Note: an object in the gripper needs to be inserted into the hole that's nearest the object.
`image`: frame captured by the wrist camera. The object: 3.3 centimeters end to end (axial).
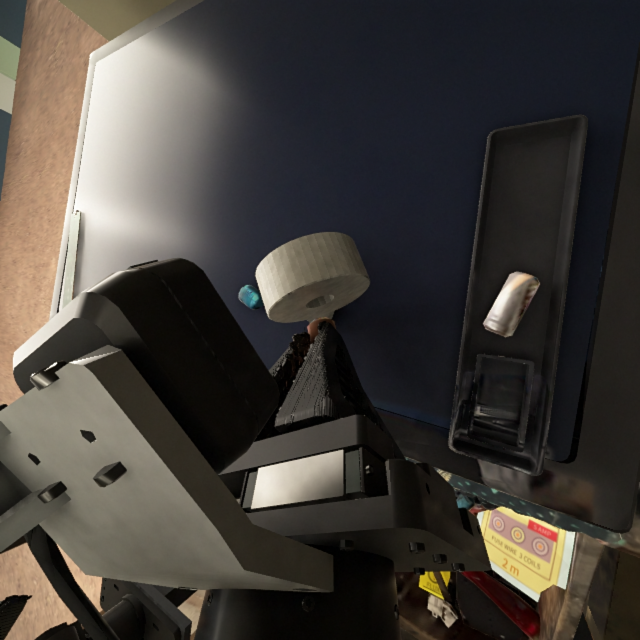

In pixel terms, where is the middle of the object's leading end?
[320, 321]
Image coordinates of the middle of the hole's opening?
[320, 301]
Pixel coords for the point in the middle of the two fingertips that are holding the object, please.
[320, 333]
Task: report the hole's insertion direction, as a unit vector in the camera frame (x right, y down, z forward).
[-0.32, -0.91, 0.25]
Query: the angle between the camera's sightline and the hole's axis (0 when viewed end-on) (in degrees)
72°
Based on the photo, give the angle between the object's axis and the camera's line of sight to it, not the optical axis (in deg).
67°
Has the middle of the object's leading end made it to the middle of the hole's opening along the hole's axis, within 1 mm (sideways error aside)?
No
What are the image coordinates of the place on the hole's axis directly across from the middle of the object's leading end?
[325, 317]
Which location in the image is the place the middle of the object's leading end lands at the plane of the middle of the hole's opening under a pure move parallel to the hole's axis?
[314, 305]
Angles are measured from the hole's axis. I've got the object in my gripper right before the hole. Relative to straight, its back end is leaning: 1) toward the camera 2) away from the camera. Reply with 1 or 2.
1
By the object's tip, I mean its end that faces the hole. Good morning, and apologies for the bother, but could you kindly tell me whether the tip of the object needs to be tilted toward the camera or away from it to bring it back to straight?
Toward
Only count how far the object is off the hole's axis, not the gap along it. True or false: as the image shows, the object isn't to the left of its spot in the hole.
False
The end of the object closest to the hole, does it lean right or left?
It leans right.
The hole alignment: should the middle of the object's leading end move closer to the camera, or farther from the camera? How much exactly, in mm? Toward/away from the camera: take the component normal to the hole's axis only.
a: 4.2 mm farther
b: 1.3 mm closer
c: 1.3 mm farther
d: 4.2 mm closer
d
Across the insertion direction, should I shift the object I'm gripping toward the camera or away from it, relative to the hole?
I should shift it toward the camera.
